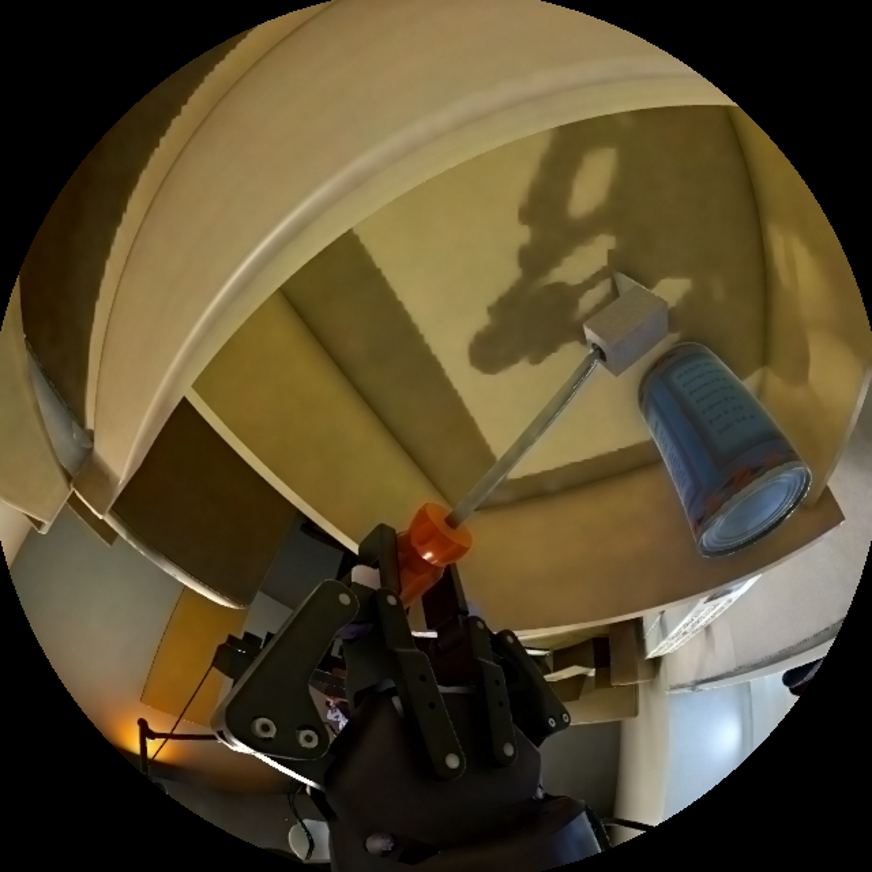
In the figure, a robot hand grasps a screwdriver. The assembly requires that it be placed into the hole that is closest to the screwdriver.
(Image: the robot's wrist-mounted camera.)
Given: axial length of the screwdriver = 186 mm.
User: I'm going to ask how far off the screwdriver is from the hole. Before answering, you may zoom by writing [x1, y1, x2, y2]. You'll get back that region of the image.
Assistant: [490, 290, 630, 430]
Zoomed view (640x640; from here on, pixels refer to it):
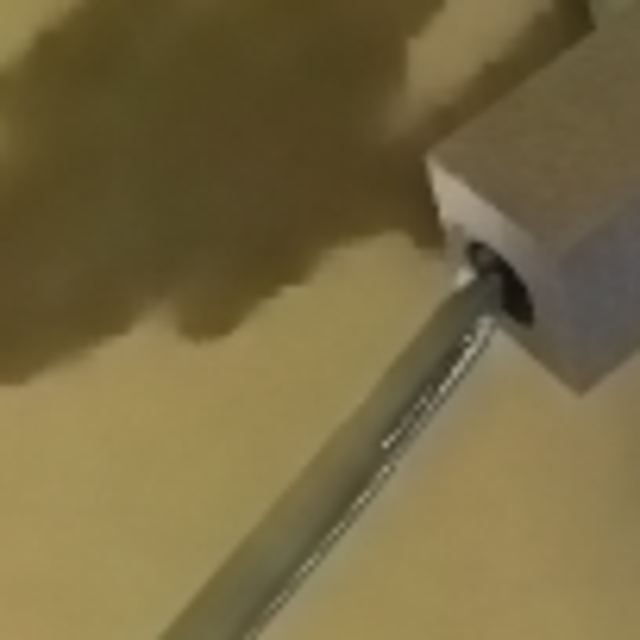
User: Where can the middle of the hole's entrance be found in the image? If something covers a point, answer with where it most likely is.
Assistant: x=500, y=283
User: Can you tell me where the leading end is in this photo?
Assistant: x=499, y=277
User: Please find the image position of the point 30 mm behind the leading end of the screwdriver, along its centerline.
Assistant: x=310, y=515
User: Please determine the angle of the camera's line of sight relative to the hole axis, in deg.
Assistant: 69°
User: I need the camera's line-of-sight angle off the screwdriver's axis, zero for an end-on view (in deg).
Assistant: 68°
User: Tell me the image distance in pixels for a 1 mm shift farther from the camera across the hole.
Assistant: 3.6
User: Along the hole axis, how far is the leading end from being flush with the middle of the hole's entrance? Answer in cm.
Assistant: 0.13 cm
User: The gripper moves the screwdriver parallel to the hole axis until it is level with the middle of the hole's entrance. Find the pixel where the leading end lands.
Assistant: x=509, y=270
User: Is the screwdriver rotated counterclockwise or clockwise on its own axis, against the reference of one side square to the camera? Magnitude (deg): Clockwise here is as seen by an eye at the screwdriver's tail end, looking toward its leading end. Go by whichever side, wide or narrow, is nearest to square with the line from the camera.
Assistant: Hard to tell from this view: probably between 24° counterclockwise and 71° counterclockwise. A closer look or another angle would help.
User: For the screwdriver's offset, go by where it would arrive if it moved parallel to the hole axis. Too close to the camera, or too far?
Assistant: Too close.
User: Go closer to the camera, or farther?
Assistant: Farther.
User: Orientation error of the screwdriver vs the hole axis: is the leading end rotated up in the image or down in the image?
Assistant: Up
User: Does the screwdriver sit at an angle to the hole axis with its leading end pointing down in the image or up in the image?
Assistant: Up
